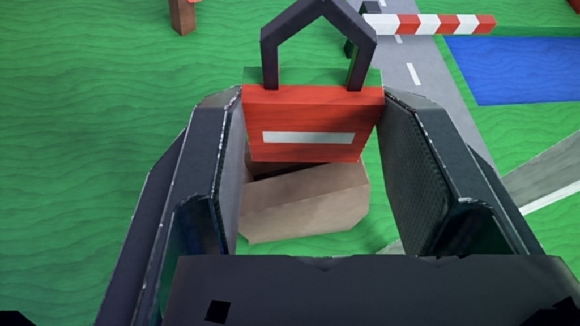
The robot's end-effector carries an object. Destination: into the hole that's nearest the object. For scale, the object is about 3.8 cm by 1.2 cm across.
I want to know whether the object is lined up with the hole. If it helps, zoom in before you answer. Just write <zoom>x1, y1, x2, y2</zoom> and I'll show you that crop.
<zoom>180, 0, 470, 290</zoom>
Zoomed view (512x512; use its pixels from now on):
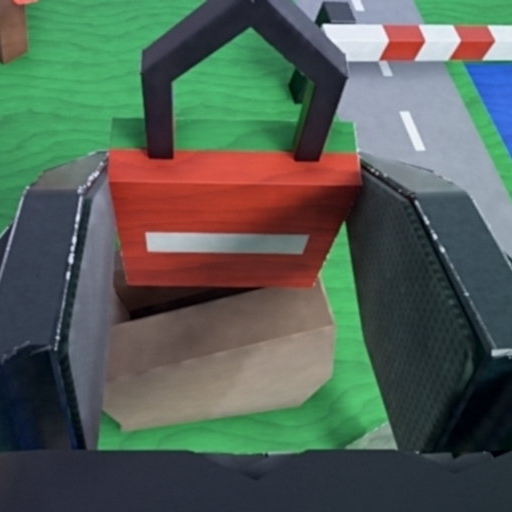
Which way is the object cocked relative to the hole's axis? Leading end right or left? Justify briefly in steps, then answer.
Leading end at (220, 260)
50 mm back along its center line: (240, 95)
If it were straight, that would be at (170, 93)
The difference has a component of 64.4 px right
At about 7.43 px/mm, that's 64.4 / 7.43 = 8.7 mm
Its rear end leans asin(8.7 / 50) = 10° that way, so its leading end points left
=> left
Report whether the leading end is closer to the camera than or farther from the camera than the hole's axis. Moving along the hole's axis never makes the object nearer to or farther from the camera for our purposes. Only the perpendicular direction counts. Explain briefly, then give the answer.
Leading end at (220, 260), hole at (190, 278)
Gap along the axis ≈ 9.5 mm
Pushed straight in, it lands at (225, 280)
Its miss has a component of 13.5 px closer to the camera
Scale that way ≈ 3.99 px/mm
Offset = 13.5 / 3.99 = 3.4 mm
=> closer
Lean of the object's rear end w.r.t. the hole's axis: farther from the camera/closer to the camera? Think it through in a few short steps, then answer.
Leading end at (220, 260)
50 mm back along its center line: (240, 95)
If it were straight, that would be at (170, 93)
The difference has a component of 21.1 px closer to the camera
At about 5.67 px/mm, that's 21.1 / 5.67 = 3.7 mm
Its rear end leans asin(3.7 / 50) = 4° that way, so its leading end points farther from the camera
=> closer
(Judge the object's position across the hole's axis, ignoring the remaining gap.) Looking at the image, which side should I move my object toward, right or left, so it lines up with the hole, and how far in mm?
Left, 7.3 mm
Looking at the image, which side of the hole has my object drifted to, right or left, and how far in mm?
Right, 7.3 mm
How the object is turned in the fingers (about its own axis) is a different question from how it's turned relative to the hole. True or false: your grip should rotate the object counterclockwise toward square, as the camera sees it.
True
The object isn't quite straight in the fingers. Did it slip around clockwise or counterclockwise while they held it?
It slipped around clockwise, 2 degrees.
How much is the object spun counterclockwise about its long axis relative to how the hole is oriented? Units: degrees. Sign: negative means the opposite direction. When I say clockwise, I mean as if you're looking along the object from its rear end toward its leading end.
-12
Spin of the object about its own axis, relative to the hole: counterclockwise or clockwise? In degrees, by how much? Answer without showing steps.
12 degrees clockwise
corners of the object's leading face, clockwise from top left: (130, 233), (309, 236), (313, 288), (127, 285)
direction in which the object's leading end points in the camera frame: [-0.02, 0.40, 0.92]
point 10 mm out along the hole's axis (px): (182, 257)
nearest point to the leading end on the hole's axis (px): (182, 259)
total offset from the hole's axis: 8.1 mm
